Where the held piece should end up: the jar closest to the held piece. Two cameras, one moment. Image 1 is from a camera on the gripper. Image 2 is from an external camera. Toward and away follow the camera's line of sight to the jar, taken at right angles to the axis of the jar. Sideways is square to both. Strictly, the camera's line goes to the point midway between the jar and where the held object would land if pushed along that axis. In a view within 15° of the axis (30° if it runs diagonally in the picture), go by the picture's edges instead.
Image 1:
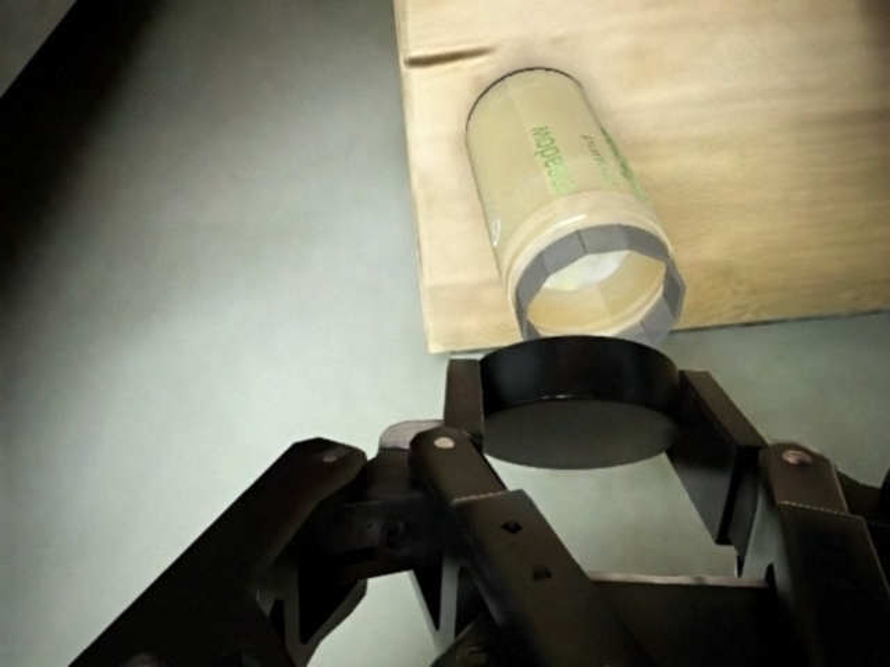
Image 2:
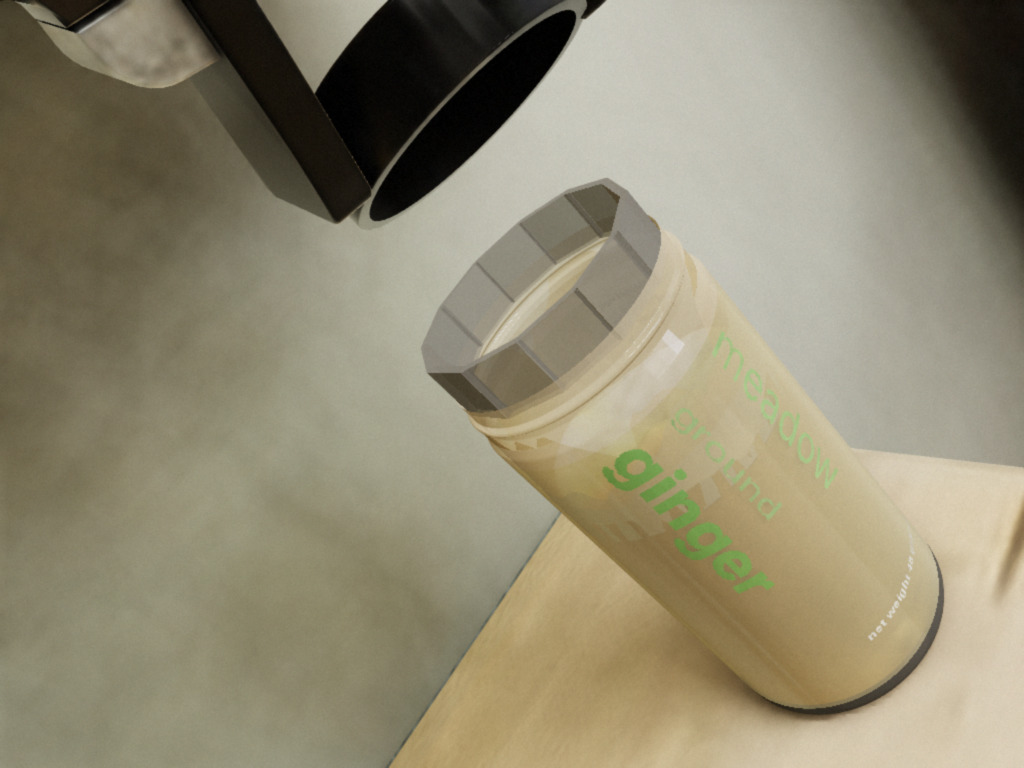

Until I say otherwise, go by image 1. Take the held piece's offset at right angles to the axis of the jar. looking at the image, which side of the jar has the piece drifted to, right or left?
left
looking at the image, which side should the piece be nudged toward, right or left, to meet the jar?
right
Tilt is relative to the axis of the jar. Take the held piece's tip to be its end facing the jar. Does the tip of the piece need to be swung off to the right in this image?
No.
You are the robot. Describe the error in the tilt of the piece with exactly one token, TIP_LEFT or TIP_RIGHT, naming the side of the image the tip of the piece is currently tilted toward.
TIP_RIGHT
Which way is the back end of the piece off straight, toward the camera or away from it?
Away from the camera, by 16°.
